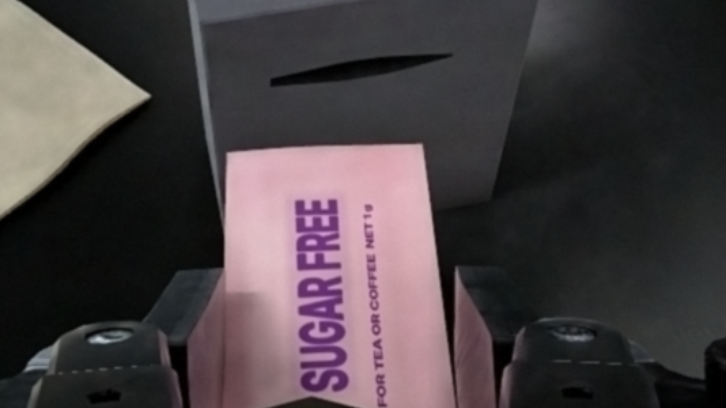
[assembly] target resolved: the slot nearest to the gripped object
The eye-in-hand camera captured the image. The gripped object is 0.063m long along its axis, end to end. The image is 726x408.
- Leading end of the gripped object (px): (324, 146)
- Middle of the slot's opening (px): (363, 68)
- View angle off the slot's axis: 51 degrees
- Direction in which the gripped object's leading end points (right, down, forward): [-0.04, -0.78, 0.63]
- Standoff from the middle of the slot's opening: 22.8 mm
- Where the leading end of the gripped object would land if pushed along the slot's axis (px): (298, 54)
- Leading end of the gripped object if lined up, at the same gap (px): (393, 158)
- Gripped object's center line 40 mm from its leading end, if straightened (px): (383, 352)
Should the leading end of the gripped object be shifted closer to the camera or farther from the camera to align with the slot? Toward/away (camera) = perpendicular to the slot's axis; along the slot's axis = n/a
Farther
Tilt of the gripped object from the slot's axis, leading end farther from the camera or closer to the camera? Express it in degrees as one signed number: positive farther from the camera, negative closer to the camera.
-1
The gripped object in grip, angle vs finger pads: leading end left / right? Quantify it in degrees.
Left, 2 degrees
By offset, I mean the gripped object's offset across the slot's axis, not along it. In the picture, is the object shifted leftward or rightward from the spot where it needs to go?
It's shifted leftward.
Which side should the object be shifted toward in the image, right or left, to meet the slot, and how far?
Right, 11.3 mm
